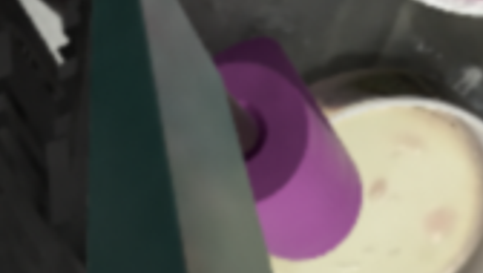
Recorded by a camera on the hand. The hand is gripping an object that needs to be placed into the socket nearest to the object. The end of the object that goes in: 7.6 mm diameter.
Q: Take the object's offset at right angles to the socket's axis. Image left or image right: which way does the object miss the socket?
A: Image right
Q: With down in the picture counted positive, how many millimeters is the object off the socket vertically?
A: 1.4 mm
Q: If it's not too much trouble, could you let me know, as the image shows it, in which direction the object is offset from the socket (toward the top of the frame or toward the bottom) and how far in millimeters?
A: Toward the bottom of the frame, 1.4 mm
